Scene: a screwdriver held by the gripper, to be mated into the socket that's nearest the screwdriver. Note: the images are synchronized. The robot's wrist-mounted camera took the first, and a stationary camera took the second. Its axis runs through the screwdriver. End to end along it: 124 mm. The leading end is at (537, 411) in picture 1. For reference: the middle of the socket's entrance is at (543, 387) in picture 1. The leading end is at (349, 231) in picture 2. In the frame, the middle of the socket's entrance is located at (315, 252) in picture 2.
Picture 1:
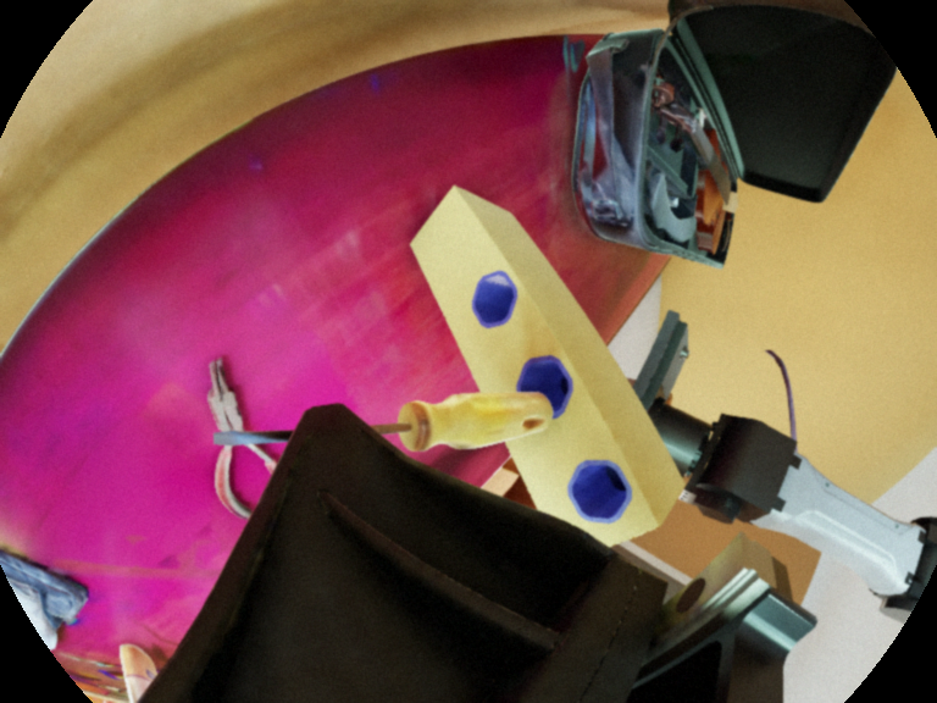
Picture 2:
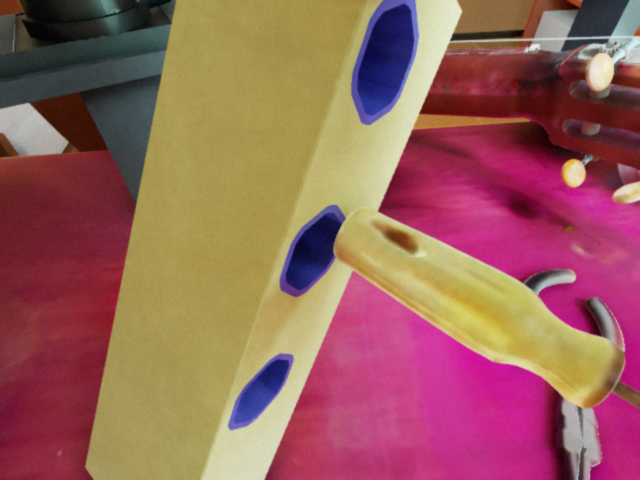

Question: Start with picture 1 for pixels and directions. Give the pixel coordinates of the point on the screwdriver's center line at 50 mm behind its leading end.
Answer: (450, 422)
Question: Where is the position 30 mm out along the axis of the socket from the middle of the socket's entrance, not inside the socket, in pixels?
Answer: (501, 391)
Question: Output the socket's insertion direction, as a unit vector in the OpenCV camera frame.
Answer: [0.69, 0.03, 0.72]
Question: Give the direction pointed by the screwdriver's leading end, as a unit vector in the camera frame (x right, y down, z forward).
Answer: [0.72, 0.05, 0.69]
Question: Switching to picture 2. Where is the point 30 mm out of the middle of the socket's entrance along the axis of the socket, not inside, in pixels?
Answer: (408, 308)
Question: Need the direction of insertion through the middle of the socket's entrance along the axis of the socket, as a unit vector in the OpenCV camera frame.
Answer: [-0.78, -0.45, 0.44]
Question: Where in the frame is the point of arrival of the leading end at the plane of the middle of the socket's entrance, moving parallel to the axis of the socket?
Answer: (335, 224)
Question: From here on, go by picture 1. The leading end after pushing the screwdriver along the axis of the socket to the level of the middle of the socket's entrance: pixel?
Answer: (543, 410)
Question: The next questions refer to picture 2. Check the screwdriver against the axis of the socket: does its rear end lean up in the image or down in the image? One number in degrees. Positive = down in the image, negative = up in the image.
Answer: 1
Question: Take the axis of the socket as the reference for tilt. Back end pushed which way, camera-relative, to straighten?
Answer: Toward the camera.
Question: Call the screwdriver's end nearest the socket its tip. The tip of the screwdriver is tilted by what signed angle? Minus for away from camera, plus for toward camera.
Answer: +2°
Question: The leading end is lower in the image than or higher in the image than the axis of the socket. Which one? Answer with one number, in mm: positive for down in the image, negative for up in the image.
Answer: -9.9
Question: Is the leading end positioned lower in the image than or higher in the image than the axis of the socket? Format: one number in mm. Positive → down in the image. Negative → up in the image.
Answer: -9.9
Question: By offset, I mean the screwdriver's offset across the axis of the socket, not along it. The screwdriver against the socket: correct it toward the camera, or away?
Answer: toward the camera
